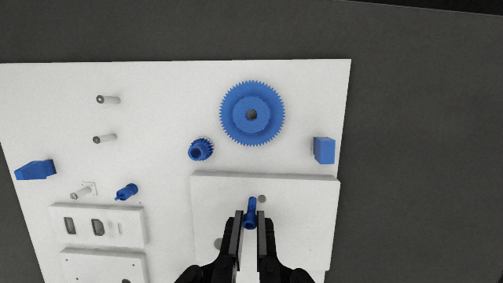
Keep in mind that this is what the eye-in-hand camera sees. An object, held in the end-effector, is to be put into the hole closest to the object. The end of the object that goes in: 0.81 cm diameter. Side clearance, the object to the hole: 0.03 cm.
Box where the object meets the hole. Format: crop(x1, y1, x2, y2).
crop(200, 160, 300, 260)
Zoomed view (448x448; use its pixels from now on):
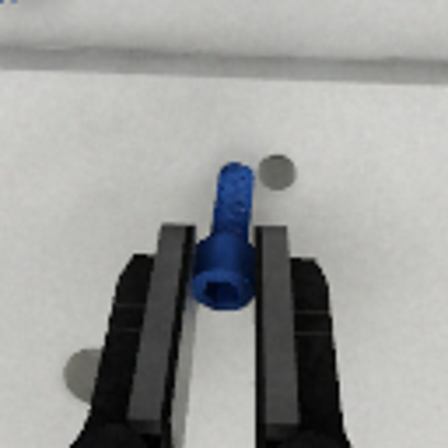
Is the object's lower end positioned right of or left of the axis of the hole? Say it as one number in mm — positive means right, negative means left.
-9.0
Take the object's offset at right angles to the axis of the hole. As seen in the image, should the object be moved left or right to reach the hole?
Right
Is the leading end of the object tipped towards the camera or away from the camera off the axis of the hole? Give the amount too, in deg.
towards, 17 degrees
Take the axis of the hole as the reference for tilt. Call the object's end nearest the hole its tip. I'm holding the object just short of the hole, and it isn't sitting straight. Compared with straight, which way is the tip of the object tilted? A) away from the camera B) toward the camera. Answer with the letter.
B
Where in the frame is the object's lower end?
(236, 173)
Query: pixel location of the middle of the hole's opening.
(276, 172)
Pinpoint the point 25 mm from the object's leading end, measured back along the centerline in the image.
(224, 275)
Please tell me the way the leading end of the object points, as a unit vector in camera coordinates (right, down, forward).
[0.10, -0.47, 0.87]
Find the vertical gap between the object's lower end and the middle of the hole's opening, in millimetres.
2.1 mm
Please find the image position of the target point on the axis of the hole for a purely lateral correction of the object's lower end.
(276, 177)
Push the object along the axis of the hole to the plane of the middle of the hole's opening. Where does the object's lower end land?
(237, 168)
